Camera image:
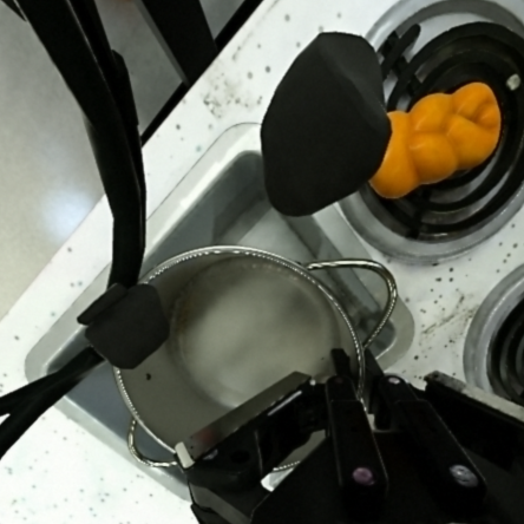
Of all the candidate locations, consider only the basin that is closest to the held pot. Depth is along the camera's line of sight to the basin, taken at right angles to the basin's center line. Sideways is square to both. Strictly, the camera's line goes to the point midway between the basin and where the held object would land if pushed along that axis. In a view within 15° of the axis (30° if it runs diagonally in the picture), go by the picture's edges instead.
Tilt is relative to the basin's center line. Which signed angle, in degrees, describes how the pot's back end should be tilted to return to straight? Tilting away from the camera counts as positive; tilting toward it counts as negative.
-4°

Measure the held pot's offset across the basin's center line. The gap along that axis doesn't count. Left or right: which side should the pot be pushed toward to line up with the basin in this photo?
left

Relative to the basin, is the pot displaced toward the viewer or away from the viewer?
Toward the viewer

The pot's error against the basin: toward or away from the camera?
Toward

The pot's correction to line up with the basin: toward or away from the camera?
Away
